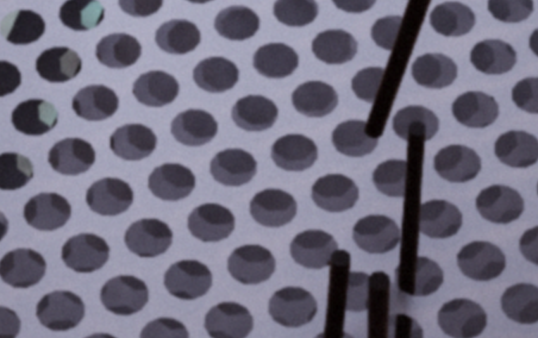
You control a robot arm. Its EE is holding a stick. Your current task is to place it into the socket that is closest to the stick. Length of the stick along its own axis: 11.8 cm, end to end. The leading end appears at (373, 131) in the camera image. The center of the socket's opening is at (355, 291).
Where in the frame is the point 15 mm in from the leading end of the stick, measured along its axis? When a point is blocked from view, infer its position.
(396, 66)
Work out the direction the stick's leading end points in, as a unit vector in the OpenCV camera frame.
[-0.16, 0.60, 0.78]
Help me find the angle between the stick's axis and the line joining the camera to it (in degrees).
42
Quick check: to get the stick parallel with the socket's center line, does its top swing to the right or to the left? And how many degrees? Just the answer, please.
11° left
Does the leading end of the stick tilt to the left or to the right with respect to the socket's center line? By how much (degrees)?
11° left
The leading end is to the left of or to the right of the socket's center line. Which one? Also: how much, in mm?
1.5 mm right
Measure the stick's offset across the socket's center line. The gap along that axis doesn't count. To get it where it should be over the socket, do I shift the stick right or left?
left
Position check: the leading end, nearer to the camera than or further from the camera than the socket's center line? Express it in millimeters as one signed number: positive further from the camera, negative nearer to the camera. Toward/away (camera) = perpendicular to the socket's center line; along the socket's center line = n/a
0.5
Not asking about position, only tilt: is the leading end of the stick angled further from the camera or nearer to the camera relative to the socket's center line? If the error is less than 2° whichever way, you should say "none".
nearer
